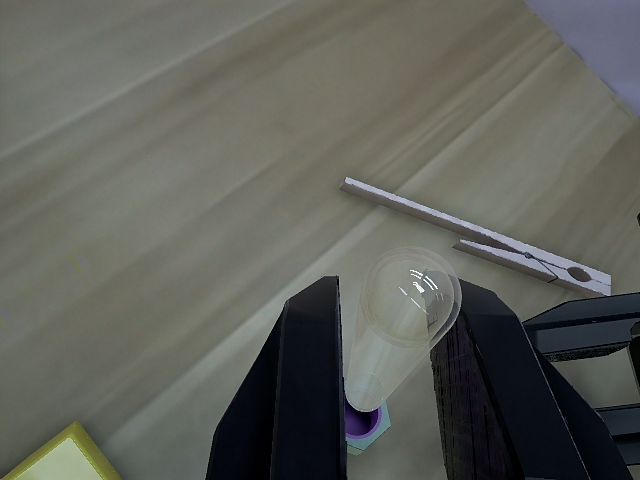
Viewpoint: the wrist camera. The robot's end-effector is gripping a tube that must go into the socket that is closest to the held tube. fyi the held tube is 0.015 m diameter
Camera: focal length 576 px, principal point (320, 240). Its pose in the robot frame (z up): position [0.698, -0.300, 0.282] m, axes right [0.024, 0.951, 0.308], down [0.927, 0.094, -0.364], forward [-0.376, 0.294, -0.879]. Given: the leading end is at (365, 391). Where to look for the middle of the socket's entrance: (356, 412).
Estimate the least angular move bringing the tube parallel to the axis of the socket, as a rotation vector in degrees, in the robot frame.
[-1, -2, -1]
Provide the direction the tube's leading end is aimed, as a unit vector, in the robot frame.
[-0.04, 0.34, -0.94]
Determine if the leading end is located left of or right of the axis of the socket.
Right
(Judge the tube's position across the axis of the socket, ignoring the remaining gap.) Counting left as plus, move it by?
3.3 mm
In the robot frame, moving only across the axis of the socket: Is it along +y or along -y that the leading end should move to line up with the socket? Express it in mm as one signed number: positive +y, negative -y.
-3.3
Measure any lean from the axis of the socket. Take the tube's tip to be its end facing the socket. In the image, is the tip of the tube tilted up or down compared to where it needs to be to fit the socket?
up
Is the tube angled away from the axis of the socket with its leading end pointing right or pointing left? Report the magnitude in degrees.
Right, 1°
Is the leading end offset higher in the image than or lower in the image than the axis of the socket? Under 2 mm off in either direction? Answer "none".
Higher
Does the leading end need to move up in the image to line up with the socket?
No
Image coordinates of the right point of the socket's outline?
(378, 412)
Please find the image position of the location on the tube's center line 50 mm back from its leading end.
(372, 375)
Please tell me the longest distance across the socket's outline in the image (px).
46 px
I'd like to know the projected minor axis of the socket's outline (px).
43 px
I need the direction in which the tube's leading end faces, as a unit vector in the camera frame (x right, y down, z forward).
[0.03, 0.34, 0.94]
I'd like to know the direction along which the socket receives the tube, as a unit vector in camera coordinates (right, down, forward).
[0.01, 0.38, 0.93]
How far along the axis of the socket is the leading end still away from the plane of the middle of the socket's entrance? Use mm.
Hard to tell from nearly end-on: roughly 0 to 16 mm. A look from the side would settle it.
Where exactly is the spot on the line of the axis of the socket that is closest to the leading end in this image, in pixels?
(356, 411)
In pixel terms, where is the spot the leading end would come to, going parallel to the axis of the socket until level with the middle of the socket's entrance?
(364, 392)
